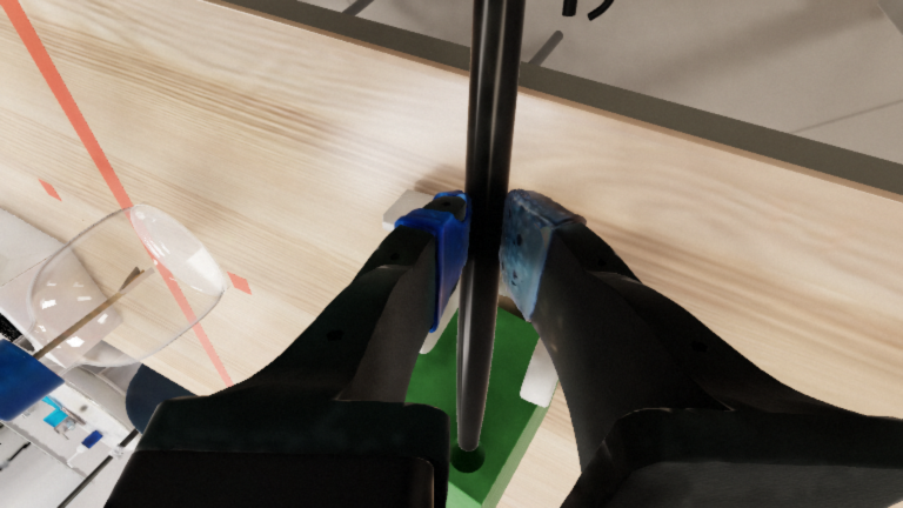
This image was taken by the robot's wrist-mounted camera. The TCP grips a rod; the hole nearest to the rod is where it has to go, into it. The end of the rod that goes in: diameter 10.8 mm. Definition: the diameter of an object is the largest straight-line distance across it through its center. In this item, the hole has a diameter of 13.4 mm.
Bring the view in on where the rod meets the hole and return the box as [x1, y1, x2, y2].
[420, 378, 550, 508]
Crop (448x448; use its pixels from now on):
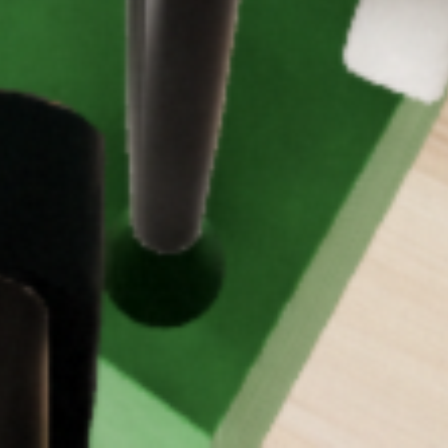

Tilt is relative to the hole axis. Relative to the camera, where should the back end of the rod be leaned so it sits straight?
Toward the camera

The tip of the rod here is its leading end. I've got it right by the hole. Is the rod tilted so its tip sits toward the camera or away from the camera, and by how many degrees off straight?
Tip toward the camera, 18°

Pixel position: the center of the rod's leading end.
x=165, y=234

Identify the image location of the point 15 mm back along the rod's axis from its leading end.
x=173, y=125

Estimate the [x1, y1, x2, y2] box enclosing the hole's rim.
[99, 199, 225, 328]

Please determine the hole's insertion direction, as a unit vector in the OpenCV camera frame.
[-0.02, 0.72, 0.70]

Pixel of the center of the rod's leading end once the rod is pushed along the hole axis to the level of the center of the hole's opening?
x=162, y=265

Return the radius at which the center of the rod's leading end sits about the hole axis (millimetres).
0.3
